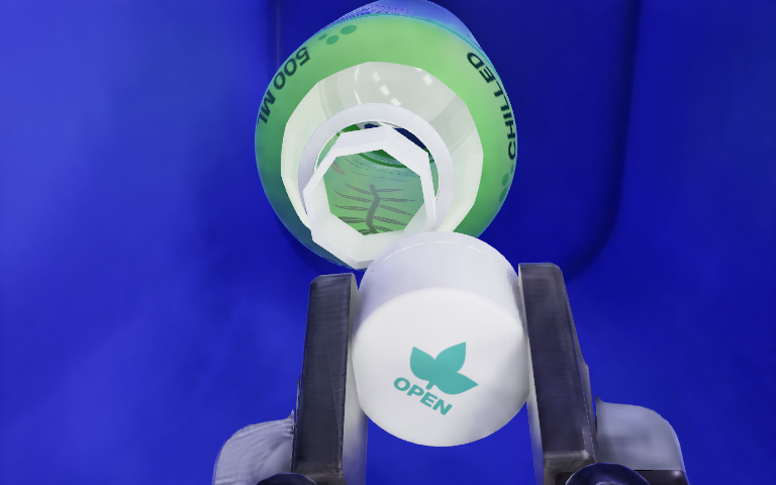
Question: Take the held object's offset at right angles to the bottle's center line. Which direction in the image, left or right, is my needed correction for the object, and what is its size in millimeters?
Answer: Left, 15 mm

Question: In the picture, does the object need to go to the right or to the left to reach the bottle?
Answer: It needs to go to the left.

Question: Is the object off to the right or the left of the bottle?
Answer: It's off to the right.

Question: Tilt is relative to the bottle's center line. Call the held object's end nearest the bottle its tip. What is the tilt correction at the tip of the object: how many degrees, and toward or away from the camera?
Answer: 8° away from the camera

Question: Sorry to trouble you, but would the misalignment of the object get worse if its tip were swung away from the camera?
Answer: No

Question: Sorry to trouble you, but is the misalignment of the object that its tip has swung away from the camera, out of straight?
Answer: No

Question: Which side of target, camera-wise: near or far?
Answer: Far.

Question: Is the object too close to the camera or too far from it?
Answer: Too far
